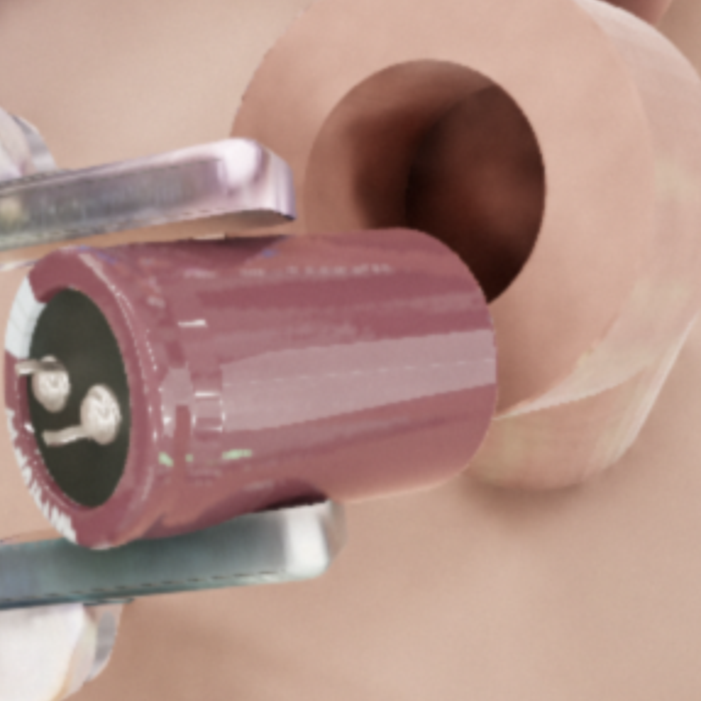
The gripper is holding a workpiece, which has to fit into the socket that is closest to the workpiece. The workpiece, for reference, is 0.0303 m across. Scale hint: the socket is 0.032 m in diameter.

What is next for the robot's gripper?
Swing the workpiece's rear end 23° towards the camera, pivoting on its leading end. Move the workpiece 19.4 mm up in the image and 2.4 mm away from the camera. Then guide it straight in.
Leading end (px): x=410, y=359
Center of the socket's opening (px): x=419, y=194
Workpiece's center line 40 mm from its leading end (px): x=115, y=394
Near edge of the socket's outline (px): x=546, y=186
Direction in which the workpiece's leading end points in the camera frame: [0.82, -0.10, 0.57]
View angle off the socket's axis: 25°
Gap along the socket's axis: 8.5 mm
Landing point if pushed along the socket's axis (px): x=440, y=354
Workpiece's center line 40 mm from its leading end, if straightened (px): x=227, y=384
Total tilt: 23°
